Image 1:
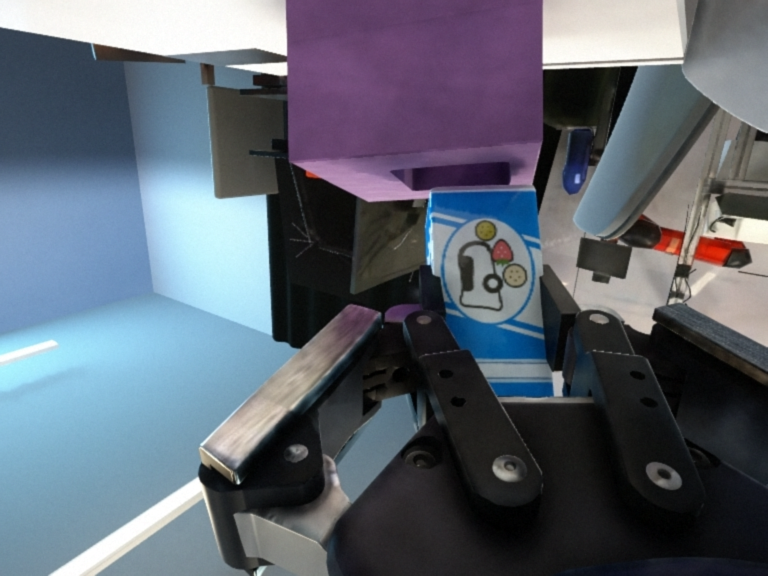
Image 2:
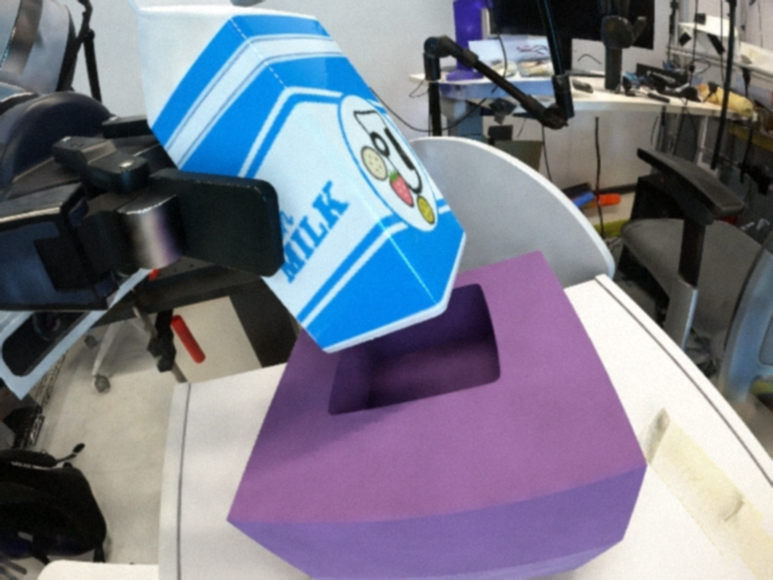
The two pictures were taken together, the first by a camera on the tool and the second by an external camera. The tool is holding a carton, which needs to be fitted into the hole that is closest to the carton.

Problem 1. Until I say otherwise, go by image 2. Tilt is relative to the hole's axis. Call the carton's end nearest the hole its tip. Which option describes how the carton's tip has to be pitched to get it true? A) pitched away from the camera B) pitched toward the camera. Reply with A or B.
A
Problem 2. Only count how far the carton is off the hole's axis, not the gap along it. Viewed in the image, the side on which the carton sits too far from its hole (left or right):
Right
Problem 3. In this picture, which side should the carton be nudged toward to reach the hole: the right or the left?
It should be nudged toward the left.
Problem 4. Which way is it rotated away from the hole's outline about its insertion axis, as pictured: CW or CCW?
CW
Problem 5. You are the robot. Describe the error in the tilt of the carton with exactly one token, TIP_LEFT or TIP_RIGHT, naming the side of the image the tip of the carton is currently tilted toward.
TIP_RIGHT
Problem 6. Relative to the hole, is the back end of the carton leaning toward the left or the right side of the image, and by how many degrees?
Toward the left side, 12 degrees
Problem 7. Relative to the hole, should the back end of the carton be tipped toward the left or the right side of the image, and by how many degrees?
Toward the right side, 12 degrees
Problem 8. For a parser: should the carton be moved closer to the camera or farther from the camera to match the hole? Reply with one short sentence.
It should be moved closer to the camera.
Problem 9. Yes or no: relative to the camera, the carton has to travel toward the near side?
Yes
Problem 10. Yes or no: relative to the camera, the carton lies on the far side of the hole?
Yes
